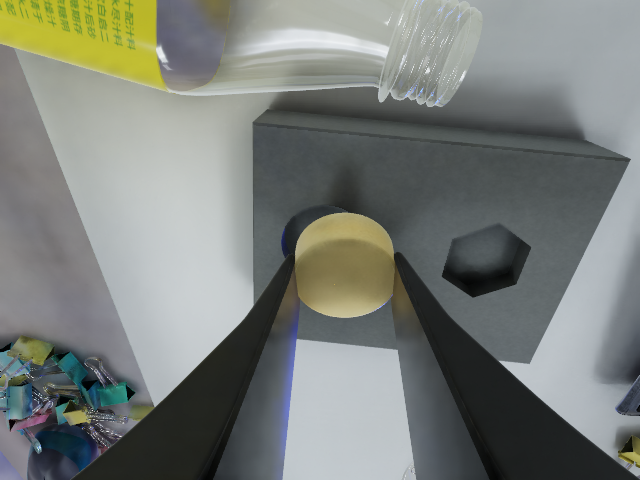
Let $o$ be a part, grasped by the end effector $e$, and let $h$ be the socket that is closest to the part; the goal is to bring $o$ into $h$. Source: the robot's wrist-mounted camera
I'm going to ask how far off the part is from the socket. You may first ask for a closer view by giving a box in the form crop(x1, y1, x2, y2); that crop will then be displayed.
crop(210, 80, 460, 330)
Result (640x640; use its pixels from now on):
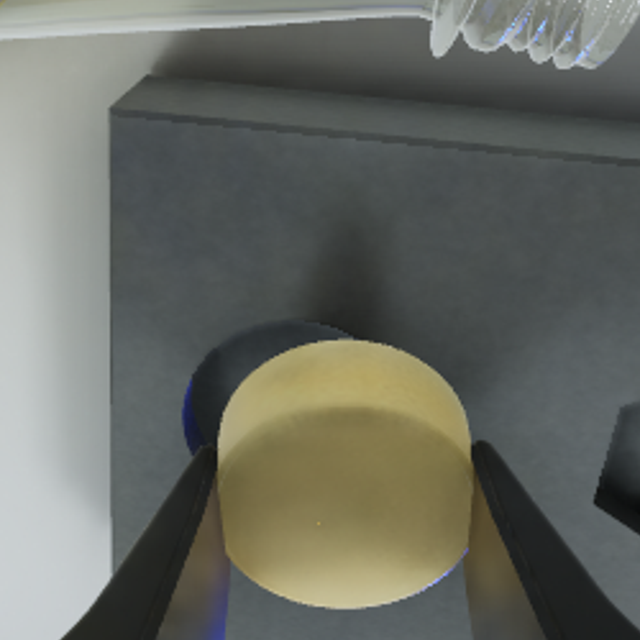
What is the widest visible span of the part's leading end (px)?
249 px
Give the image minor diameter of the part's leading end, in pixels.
197 px
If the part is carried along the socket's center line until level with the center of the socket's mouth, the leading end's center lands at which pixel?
[344, 386]
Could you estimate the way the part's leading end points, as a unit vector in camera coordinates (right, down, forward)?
[0.04, -0.58, 0.82]
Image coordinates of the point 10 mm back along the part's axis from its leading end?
[344, 495]
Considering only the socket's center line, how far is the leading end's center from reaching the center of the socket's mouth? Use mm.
17 mm
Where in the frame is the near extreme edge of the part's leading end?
[352, 338]
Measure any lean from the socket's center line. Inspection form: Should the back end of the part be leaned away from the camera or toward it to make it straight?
The back end should be leaned 7° toward the camera.
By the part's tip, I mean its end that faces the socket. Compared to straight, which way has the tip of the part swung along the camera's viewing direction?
Toward the camera
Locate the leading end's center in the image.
[343, 445]
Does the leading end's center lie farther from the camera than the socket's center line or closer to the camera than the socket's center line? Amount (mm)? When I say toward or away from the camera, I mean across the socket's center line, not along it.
closer, 7 mm
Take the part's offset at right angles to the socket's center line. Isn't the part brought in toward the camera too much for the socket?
Yes
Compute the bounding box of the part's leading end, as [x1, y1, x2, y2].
[219, 338, 468, 536]
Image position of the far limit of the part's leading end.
[335, 536]
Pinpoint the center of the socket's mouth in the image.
[294, 424]
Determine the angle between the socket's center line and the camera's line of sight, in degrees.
29°
